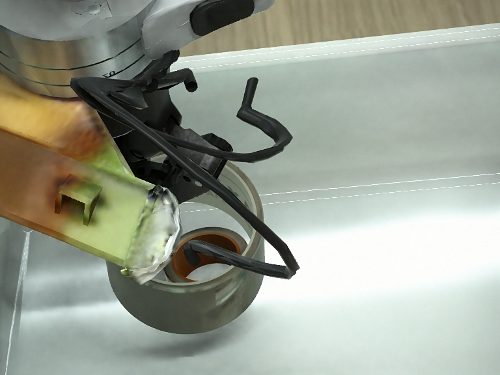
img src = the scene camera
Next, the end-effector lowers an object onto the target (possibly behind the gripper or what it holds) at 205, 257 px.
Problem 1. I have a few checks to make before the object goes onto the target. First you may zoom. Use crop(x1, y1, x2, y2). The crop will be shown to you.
crop(10, 105, 280, 375)
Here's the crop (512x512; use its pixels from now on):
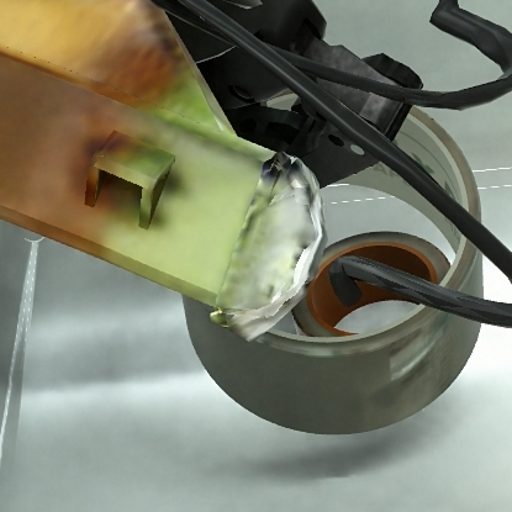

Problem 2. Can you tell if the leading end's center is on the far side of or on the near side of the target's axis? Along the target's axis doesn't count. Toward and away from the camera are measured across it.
near side

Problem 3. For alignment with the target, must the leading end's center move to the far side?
yes

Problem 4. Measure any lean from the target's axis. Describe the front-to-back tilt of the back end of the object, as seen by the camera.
Leaning toward the camera

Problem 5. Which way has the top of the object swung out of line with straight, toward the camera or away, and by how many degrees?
Toward the camera, 14°

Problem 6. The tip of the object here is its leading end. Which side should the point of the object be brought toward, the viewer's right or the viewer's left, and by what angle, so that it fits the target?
The viewer's right, 4°

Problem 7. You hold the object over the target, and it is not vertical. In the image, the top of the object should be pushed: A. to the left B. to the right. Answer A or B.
A

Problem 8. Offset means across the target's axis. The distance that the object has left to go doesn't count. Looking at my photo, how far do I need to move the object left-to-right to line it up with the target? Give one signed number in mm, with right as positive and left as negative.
+11.2 mm

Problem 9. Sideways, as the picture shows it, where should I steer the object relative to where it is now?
Further right

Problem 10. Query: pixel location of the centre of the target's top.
(371, 289)

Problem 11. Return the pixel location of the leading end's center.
(334, 299)

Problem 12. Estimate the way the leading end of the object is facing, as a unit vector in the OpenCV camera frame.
[0.02, 0.53, 0.85]

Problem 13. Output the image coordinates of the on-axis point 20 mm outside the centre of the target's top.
(360, 242)

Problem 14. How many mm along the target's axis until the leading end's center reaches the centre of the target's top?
12.6 mm

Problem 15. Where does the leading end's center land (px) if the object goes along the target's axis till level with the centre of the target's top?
(341, 328)
